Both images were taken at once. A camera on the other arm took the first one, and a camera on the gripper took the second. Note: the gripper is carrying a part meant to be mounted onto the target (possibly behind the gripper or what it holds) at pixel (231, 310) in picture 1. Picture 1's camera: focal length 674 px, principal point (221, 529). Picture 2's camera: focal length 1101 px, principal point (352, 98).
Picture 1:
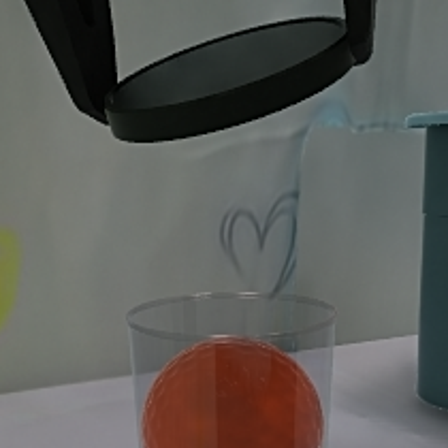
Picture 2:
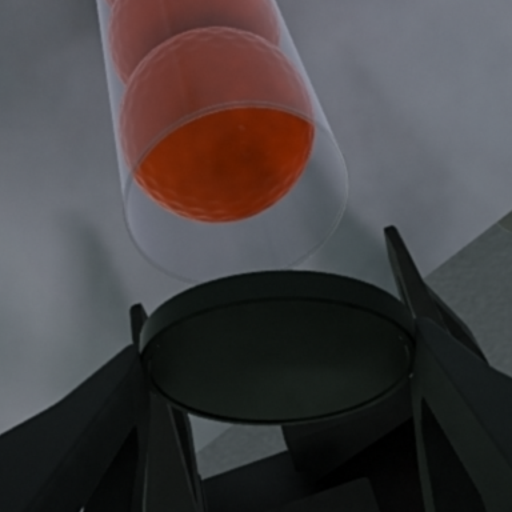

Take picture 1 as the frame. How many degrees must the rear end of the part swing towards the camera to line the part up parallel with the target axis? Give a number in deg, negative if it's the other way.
-16
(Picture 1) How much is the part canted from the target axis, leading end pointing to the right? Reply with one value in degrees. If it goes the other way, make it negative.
+13
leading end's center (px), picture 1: (229, 91)
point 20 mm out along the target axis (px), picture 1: (230, 209)
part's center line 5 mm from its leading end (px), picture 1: (222, 61)
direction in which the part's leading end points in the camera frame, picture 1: [0.25, 0.68, 0.69]
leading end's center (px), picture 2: (279, 341)
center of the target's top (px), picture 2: (239, 201)
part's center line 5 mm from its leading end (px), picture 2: (280, 368)
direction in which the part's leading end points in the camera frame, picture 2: [-0.06, -0.77, 0.64]
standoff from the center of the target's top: 40.3 mm
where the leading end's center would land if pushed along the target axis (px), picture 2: (240, 201)
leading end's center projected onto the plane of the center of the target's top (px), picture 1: (232, 310)
